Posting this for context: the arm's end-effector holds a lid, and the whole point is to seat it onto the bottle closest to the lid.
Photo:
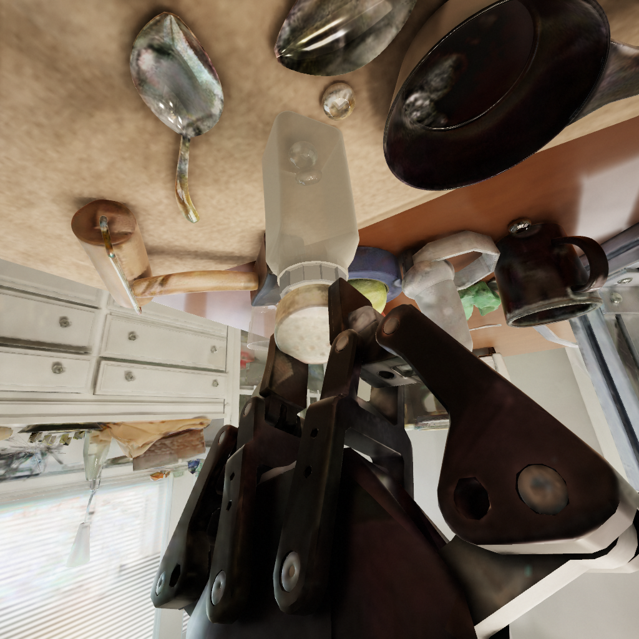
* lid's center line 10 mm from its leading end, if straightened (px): (317, 333)
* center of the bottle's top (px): (314, 295)

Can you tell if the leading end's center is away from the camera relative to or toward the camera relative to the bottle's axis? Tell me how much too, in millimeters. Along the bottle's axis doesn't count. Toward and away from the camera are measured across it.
toward, 1.5 mm

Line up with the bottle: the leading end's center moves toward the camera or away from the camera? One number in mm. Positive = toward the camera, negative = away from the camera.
-1.5
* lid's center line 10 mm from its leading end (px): (317, 329)
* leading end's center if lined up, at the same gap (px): (315, 315)
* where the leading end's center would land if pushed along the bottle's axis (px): (314, 293)
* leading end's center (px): (316, 314)
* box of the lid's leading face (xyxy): [275, 282, 356, 341]
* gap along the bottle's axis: 11.5 mm
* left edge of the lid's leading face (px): (275, 317)

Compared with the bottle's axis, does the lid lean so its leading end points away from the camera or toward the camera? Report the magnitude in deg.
away, 25 deg

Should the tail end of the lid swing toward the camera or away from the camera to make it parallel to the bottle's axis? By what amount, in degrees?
away, 25 deg
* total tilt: 25 deg
